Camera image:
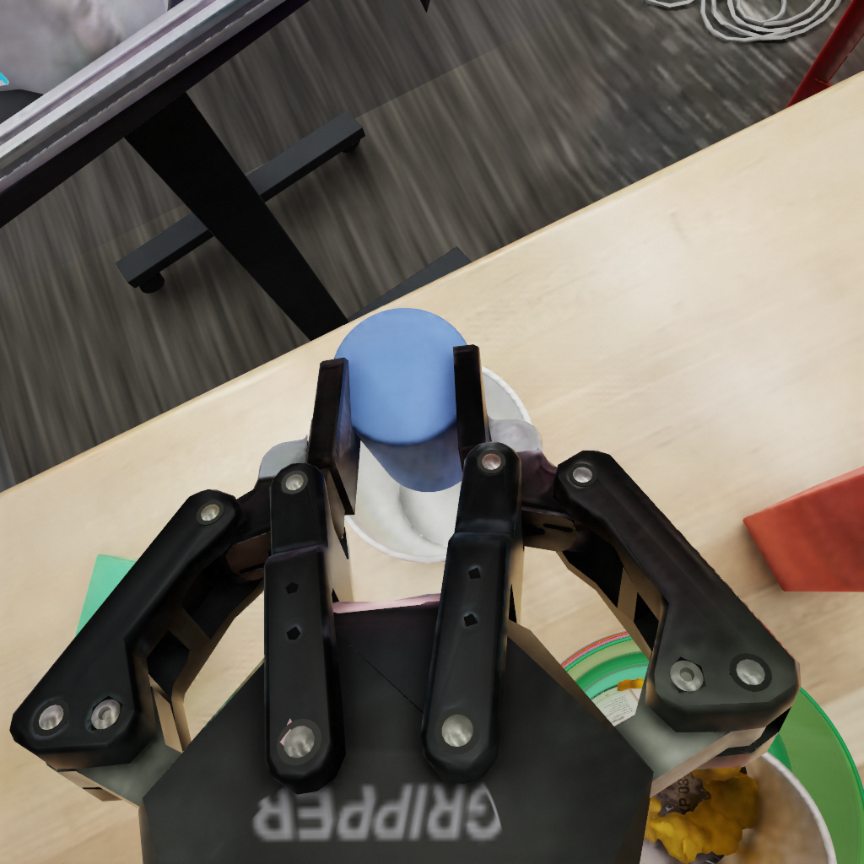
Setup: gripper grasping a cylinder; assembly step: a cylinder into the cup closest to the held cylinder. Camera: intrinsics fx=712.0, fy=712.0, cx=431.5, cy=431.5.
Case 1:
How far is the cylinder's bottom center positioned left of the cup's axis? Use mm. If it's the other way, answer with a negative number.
-0.9
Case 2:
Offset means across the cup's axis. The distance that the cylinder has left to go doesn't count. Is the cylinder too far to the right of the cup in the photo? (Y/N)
Y
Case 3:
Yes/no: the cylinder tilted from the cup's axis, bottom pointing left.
Yes
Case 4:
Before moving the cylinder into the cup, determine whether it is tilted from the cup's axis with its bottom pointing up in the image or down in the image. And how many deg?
Down, 1 degree
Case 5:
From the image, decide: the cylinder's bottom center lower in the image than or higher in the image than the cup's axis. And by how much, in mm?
Higher, 4.1 mm
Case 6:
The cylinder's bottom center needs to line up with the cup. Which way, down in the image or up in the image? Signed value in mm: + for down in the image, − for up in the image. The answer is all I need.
4.1
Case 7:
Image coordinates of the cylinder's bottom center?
x=429, y=440
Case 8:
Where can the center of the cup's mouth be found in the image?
x=429, y=455
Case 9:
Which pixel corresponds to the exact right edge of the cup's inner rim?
x=531, y=452
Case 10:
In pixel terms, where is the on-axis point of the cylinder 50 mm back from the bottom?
x=413, y=402
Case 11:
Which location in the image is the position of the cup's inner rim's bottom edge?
x=429, y=557
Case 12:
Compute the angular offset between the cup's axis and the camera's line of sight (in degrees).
14 degrees
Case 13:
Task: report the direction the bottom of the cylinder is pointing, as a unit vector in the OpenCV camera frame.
[0.09, 0.24, 0.97]
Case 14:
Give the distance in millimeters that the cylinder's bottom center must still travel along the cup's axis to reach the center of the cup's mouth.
Can't tell exactly when looking along the axis: roughly 3 to 31 mm. A side view would settle it.
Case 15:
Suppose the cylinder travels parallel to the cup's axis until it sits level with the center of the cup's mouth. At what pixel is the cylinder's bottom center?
x=432, y=444
